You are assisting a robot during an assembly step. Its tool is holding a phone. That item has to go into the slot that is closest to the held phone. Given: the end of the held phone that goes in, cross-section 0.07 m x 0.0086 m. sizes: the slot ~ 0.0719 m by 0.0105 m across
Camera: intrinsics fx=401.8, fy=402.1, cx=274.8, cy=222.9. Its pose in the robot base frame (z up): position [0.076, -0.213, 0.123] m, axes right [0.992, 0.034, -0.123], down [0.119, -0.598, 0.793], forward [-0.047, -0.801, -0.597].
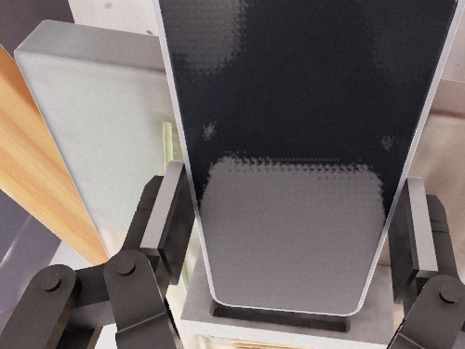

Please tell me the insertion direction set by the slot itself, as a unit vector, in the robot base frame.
[0.00, -1.00, 0.00]
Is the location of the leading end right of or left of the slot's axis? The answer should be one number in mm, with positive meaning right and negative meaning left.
2.0
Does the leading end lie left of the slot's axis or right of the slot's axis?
Right
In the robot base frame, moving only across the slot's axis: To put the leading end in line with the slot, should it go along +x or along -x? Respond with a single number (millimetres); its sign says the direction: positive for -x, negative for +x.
2.0
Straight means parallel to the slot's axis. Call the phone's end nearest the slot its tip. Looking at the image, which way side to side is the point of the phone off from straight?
Right
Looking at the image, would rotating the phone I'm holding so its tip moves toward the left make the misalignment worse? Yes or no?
No
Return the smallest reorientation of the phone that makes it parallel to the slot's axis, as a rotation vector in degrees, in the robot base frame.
[4, 0, -2]
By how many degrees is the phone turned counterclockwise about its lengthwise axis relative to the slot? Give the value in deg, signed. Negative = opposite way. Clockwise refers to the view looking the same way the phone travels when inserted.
1
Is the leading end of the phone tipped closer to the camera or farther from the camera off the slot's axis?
Closer
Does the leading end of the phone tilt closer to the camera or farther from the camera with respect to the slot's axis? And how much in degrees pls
Closer, 5 degrees
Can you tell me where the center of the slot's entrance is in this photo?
[280, 314]
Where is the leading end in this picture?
[285, 304]
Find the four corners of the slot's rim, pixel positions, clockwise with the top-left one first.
[212, 297], [350, 313], [350, 333], [208, 315]
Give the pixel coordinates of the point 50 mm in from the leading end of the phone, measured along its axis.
[289, 239]
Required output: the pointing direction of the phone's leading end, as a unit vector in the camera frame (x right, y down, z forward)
[-0.02, 0.66, 0.75]
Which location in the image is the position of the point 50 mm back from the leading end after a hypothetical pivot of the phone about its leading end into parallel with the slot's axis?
[292, 247]
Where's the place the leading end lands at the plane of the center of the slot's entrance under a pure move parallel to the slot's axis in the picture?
[283, 315]
